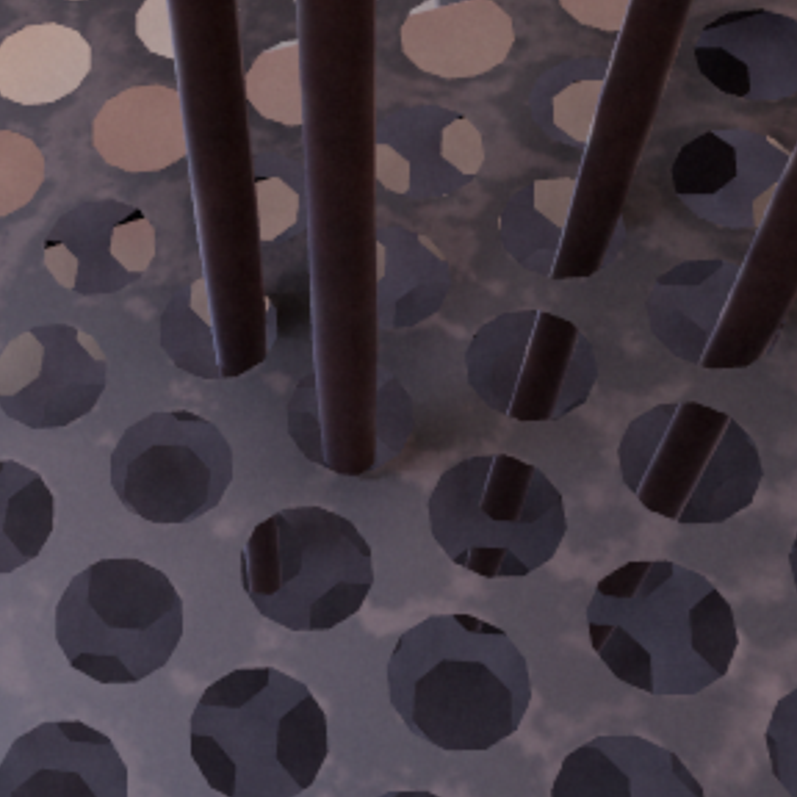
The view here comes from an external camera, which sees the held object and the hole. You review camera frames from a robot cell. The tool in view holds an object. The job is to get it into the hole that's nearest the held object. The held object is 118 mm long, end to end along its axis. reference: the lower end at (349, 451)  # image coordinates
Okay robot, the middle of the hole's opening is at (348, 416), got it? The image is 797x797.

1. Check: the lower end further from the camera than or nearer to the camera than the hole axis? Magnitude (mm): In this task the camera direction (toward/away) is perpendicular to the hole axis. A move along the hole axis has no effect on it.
3.0 mm nearer
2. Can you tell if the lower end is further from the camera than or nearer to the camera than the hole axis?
Nearer
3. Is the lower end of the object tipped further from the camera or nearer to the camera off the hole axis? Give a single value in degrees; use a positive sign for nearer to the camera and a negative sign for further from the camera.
-2
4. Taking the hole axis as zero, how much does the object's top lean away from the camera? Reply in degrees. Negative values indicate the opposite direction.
-2
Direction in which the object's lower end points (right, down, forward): [0.19, 0.47, 0.86]
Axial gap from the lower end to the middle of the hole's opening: 1.0 mm
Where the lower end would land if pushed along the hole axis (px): (349, 458)
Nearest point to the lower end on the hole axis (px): (348, 408)
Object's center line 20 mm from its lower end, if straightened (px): (344, 282)
